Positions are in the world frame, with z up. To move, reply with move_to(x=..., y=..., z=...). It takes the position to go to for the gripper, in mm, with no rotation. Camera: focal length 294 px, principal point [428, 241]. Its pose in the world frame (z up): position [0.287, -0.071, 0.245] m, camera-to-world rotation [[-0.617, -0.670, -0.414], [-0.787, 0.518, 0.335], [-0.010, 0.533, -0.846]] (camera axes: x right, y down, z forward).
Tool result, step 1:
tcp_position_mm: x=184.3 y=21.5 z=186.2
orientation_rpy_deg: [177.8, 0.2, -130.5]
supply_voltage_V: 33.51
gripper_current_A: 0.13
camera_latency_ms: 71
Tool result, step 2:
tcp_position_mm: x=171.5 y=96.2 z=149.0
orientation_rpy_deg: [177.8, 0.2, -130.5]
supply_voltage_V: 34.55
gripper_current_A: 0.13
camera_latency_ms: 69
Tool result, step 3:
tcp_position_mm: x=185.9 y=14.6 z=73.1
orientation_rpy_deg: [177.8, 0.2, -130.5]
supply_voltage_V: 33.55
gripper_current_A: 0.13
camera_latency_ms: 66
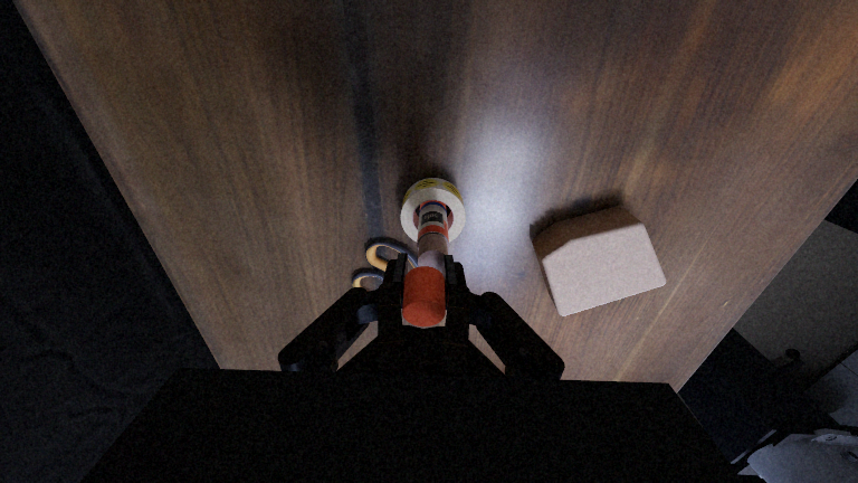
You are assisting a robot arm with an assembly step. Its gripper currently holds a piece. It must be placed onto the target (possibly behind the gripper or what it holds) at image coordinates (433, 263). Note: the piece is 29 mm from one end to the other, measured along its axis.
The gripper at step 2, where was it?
x=171.5 y=96.2 z=149.0

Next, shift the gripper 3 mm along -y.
move_to(x=185.9, y=11.6, z=73.1)
